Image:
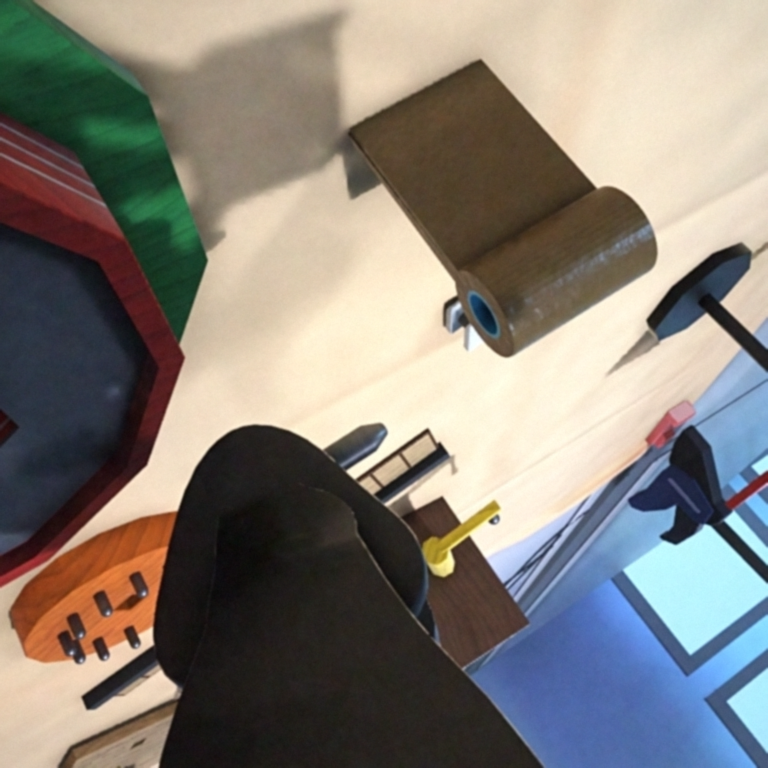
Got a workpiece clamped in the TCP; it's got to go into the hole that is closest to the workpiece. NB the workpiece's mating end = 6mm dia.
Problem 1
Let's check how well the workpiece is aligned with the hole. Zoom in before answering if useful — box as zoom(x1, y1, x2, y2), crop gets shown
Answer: zoom(250, 200, 570, 520)
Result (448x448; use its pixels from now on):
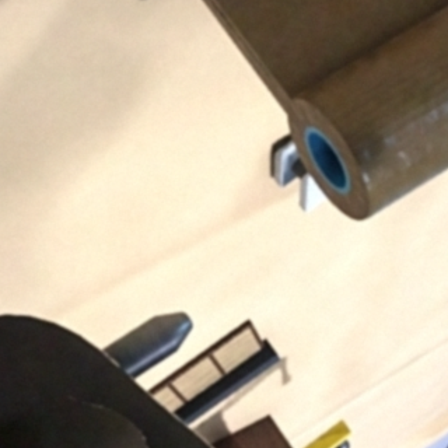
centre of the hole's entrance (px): [326, 160]
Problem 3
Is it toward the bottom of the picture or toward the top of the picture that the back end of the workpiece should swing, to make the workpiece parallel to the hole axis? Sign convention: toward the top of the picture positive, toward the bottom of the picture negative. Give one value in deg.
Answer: +1
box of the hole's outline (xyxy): [308, 132, 346, 188]
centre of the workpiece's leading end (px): [189, 318]
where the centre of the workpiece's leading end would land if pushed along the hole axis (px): [370, 206]
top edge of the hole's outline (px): [310, 133]
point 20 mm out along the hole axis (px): [216, 227]
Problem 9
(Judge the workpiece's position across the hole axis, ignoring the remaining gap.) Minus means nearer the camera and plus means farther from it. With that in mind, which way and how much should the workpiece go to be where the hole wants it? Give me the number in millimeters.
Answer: +6 mm
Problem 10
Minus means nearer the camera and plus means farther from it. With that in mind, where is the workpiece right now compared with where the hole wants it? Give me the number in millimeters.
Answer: -6 mm
